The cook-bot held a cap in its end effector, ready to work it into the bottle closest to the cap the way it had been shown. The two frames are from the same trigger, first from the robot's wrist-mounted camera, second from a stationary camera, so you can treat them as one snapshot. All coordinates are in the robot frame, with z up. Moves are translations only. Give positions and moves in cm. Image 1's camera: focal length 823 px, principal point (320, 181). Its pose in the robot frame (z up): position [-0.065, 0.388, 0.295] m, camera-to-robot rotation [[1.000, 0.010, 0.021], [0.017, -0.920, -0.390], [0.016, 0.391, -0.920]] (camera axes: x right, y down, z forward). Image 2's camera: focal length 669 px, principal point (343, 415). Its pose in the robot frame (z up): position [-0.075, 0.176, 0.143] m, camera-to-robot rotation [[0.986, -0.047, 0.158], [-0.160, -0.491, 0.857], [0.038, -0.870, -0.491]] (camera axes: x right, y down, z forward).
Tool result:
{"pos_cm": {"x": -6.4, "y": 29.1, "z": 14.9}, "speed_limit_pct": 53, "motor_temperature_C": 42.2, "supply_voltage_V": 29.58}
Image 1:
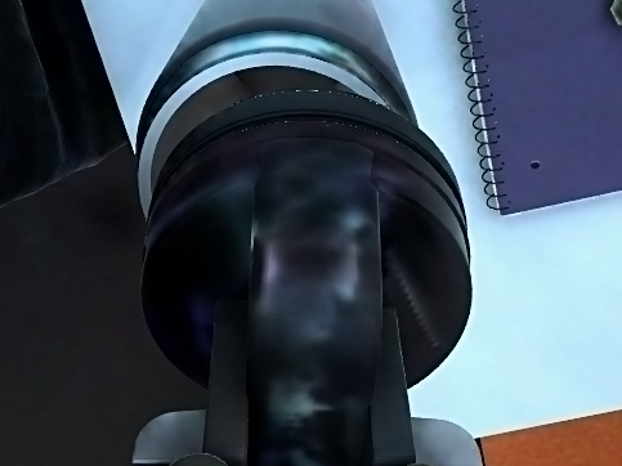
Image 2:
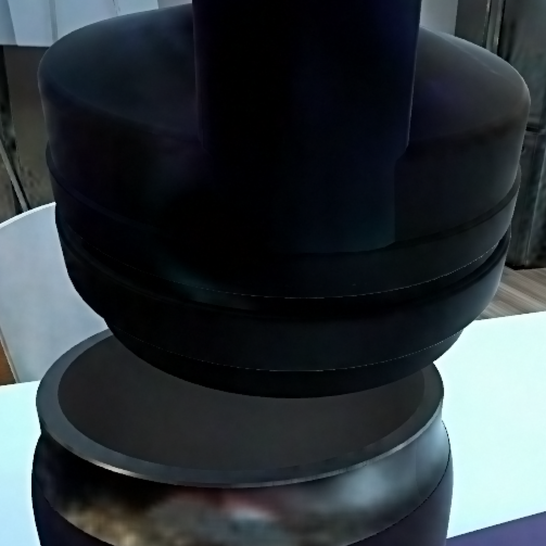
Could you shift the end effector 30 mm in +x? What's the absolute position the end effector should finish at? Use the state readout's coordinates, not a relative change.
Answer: {"x": -3.4, "y": 29.1, "z": 14.9}
